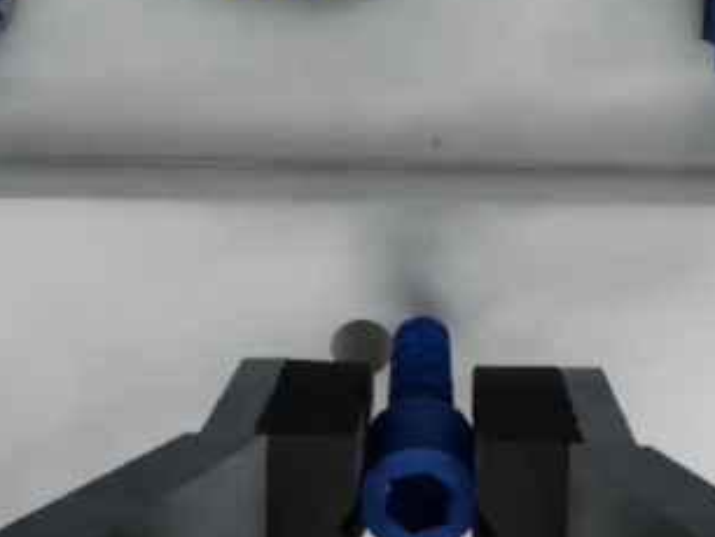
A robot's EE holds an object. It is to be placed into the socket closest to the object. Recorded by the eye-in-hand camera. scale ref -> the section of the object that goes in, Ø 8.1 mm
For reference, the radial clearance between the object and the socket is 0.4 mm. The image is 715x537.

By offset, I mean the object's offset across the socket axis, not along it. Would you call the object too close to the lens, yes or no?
Yes
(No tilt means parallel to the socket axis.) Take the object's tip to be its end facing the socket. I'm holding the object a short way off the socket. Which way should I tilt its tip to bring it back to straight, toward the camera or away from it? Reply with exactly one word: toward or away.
toward
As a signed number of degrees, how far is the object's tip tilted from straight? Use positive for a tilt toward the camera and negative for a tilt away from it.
-3°
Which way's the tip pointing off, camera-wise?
Away from the camera.
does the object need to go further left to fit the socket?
yes
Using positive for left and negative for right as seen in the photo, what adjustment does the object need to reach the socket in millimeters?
+8.3 mm
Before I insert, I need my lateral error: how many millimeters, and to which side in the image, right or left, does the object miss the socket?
8.3 mm, right
